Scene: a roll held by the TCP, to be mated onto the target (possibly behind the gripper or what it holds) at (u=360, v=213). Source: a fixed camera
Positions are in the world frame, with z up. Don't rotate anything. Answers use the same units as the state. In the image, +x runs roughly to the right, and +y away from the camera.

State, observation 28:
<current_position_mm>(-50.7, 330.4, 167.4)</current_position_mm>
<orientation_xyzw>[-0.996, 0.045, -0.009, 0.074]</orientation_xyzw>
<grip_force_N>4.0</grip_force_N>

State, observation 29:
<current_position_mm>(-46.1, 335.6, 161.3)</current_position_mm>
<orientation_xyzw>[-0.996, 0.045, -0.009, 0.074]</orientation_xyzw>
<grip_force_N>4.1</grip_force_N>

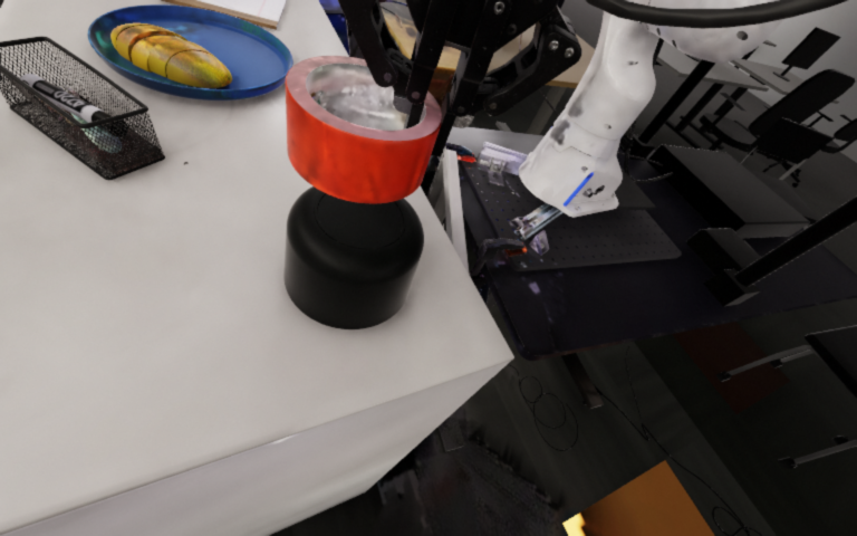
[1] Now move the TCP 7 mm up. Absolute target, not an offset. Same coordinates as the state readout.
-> (-46.1, 335.6, 168.3)

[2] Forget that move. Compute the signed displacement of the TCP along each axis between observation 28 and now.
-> (4.6, 5.2, -6.1)

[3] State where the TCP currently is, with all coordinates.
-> (-46.1, 335.6, 161.3)
